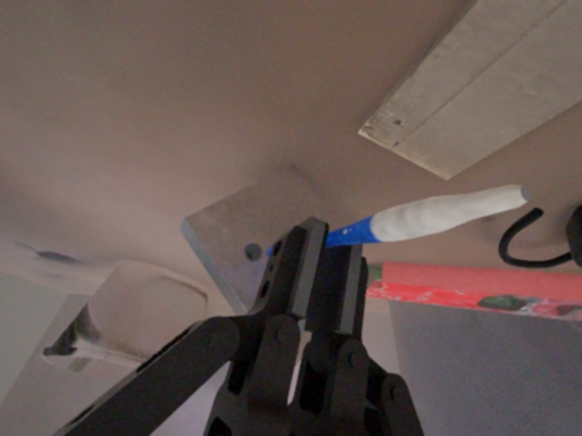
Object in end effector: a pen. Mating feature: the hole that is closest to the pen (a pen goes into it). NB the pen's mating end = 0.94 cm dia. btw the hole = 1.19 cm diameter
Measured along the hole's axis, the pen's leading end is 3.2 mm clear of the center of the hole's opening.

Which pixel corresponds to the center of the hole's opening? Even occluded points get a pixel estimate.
(253, 251)

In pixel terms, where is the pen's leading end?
(266, 254)

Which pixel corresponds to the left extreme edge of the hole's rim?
(244, 250)

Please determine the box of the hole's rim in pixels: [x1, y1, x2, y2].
[244, 243, 262, 261]

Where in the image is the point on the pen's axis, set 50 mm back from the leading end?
(298, 247)

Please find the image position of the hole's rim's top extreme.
(253, 243)

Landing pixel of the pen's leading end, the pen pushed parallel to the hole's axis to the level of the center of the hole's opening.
(265, 255)

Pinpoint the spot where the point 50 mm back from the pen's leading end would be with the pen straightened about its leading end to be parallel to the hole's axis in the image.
(304, 229)

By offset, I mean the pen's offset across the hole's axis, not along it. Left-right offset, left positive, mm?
-8 mm

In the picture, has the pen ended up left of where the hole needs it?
No

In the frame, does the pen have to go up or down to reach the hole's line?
It has to go up in the frame.

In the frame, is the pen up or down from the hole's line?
It's down from the line in the frame.

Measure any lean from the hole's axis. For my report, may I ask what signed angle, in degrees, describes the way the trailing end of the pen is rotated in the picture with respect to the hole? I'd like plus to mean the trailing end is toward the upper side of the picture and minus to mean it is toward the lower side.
-11°

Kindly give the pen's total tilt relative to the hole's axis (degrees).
11°
